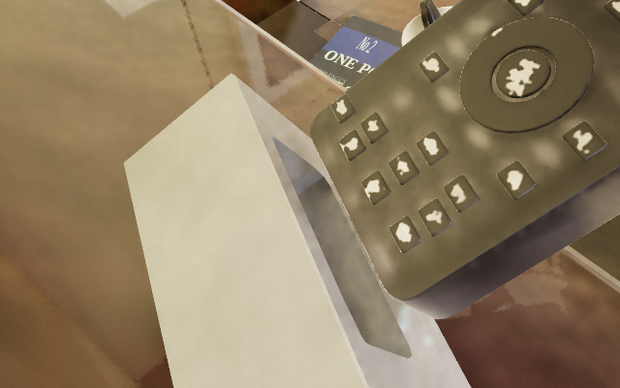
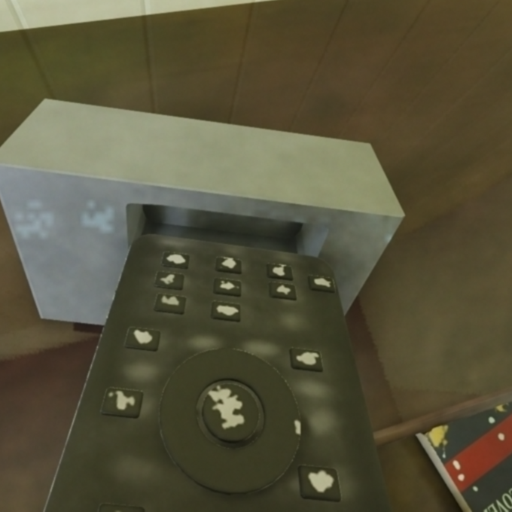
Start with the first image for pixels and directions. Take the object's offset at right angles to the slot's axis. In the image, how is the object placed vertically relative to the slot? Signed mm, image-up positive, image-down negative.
+1 mm
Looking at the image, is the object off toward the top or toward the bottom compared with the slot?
It's off toward the top of the image.
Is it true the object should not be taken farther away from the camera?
Yes
